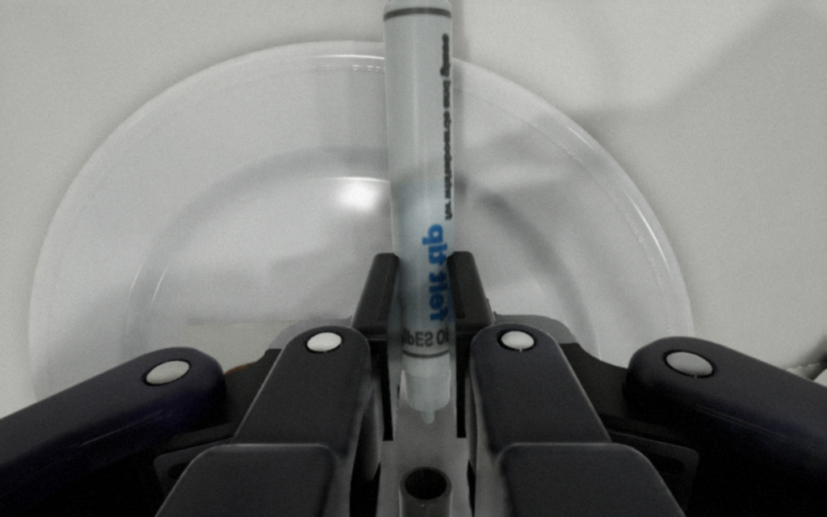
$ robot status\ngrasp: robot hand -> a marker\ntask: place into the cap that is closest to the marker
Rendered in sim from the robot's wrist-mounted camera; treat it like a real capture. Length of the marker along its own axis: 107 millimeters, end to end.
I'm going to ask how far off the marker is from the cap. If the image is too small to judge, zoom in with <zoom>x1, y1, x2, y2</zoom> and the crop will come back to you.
<zoom>220, 167, 570, 517</zoom>
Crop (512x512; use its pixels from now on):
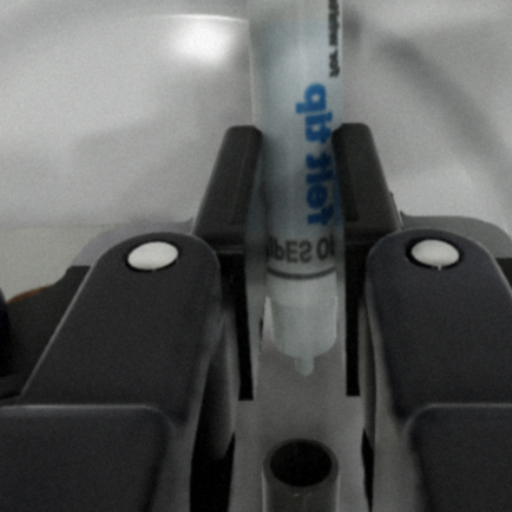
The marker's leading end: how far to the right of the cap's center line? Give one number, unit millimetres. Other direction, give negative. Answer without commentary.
1
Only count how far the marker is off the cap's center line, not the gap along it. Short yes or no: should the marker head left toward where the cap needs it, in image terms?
Yes
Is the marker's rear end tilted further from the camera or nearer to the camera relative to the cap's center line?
Nearer
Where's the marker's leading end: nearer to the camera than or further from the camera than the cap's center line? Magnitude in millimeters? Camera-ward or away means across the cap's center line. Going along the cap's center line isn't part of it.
3 mm nearer
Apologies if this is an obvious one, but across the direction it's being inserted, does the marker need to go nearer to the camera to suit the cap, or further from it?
further
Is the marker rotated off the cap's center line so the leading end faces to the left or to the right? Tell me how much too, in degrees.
1° right
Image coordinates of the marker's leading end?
(304, 373)
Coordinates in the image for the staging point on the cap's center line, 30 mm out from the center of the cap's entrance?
(300, 321)
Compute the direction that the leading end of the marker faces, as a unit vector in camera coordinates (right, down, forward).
[0.03, 0.95, 0.31]
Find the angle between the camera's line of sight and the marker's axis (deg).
51
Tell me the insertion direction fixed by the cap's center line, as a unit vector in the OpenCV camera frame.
[0.01, 0.98, 0.20]
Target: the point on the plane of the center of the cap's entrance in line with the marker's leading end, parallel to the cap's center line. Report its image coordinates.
(304, 476)
